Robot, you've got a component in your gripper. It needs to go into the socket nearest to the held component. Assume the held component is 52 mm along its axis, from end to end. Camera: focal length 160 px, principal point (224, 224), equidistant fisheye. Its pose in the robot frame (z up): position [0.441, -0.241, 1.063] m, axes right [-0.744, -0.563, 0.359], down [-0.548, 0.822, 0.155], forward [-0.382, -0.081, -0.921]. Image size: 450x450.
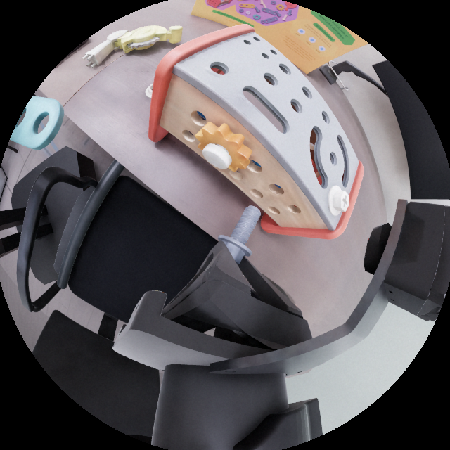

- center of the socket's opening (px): (276, 189)
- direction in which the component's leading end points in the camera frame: [0.48, -0.82, 0.30]
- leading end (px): (254, 209)
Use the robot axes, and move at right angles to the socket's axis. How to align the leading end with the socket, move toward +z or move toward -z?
+z
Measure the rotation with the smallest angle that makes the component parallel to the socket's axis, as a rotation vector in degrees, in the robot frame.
[-4, 0, 1]
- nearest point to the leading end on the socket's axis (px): (263, 215)
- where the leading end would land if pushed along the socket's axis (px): (268, 183)
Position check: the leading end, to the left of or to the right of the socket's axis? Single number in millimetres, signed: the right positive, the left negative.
-9.9
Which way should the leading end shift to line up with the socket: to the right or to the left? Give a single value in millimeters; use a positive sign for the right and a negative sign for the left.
9.9
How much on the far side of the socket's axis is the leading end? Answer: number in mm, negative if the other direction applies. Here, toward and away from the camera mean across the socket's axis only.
-2.7
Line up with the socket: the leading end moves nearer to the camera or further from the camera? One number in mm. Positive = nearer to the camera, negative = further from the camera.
-2.7
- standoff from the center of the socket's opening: 33.8 mm
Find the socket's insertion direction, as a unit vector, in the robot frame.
[0.00, -0.99, -0.16]
